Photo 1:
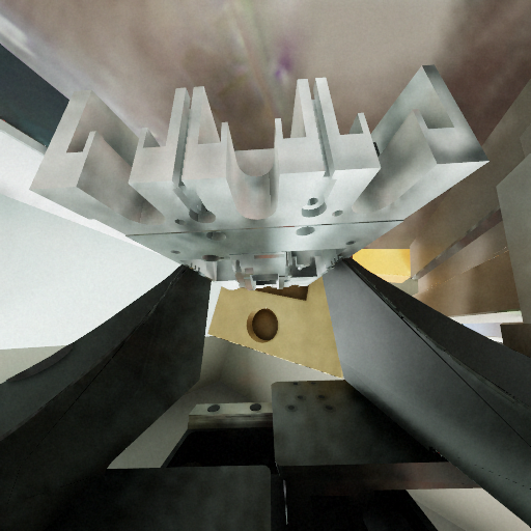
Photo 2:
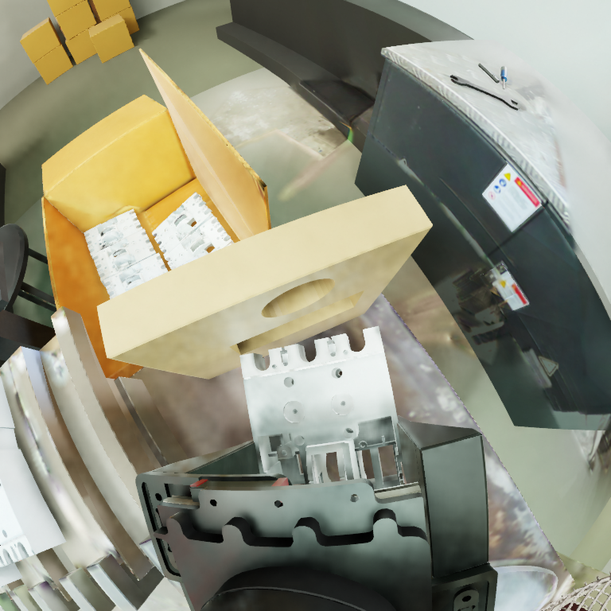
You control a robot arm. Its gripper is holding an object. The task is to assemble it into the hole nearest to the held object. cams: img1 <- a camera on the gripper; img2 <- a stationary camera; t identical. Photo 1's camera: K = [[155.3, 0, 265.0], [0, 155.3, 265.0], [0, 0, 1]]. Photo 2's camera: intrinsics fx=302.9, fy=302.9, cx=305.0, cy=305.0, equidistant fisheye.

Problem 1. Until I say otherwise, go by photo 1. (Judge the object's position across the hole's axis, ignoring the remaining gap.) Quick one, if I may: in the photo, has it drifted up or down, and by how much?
Up, 2.8 mm
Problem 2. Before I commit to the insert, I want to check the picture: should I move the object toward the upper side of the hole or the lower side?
Move it toward the lower side in the picture.
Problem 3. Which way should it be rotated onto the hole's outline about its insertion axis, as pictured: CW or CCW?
CW
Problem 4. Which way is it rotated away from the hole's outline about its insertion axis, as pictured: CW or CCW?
CCW
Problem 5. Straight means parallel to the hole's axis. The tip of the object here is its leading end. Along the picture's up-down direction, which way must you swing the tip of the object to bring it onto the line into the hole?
Downward
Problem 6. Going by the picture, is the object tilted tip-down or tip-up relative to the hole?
tip-up
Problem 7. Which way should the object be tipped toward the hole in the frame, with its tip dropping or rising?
dropping
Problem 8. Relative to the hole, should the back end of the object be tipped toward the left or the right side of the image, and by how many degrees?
Toward the left side, 13.4 degrees
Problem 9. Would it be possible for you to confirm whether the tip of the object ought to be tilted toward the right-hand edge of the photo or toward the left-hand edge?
It ought to be tilted toward the right-hand edge.
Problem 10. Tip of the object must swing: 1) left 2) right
2
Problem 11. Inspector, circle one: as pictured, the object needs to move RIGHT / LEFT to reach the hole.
Right
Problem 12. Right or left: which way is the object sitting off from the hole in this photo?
left
